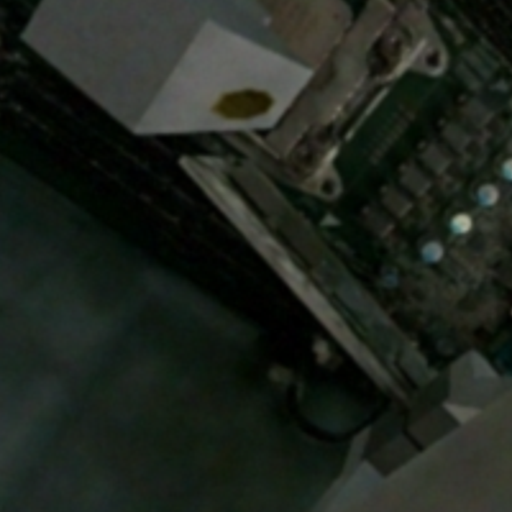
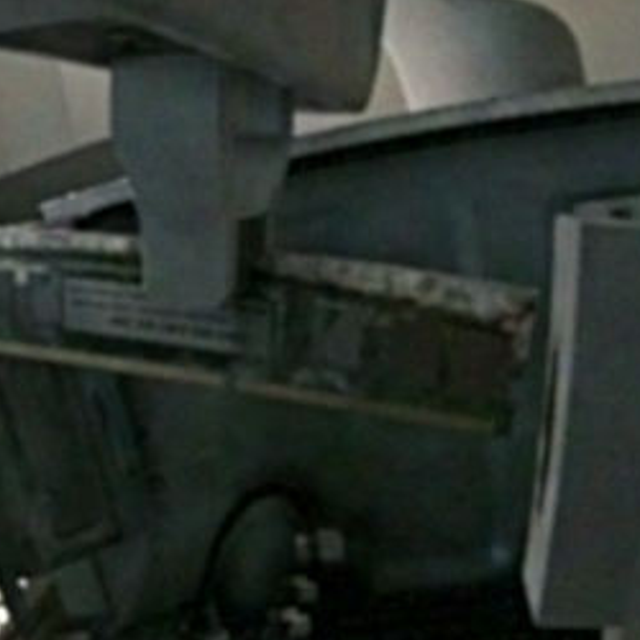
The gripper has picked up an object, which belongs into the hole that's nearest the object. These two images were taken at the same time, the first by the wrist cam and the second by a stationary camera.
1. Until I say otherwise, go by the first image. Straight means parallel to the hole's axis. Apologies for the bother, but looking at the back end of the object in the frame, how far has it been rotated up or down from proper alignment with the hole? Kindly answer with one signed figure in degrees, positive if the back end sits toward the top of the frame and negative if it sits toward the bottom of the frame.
-8°

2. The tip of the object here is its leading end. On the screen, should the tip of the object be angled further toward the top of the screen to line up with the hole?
No

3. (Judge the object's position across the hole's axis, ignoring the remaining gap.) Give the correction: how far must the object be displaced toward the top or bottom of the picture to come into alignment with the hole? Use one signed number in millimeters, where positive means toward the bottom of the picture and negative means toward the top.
-12.1 mm

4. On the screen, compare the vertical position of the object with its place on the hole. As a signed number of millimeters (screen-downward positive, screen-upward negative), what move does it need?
-12.1 mm

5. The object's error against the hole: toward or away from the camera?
Toward

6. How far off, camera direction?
8.5 mm too close to the camera.

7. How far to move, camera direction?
8.5 mm away from the camera.

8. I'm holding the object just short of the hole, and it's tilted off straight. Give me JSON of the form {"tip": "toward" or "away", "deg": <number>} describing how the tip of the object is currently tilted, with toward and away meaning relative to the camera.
{"tip": "away", "deg": 5}

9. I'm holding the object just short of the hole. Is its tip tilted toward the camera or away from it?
Away from the camera.

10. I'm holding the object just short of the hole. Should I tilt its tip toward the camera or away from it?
Toward the camera.
